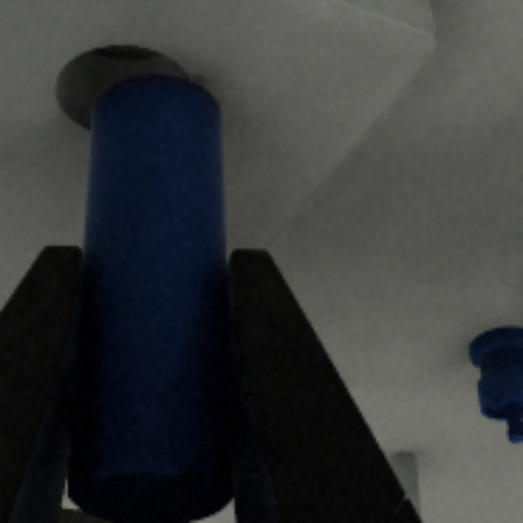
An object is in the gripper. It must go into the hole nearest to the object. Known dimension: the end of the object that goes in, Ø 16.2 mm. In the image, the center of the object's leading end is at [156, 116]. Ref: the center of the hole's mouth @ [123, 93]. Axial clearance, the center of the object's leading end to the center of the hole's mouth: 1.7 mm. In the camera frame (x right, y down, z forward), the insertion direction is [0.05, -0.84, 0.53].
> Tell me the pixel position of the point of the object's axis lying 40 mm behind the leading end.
[152, 412]
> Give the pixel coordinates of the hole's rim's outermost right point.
[192, 96]
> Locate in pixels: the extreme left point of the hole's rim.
[55, 92]
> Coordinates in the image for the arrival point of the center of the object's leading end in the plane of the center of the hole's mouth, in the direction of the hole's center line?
[157, 105]
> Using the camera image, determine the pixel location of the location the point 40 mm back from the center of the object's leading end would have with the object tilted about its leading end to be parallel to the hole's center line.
[150, 415]
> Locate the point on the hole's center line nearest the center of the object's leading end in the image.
[123, 104]
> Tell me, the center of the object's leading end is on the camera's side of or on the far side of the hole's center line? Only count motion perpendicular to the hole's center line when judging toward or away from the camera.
Far side
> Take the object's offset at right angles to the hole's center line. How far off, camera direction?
2 mm too far from the camera.
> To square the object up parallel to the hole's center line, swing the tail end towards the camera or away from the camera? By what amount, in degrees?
Away, 1°
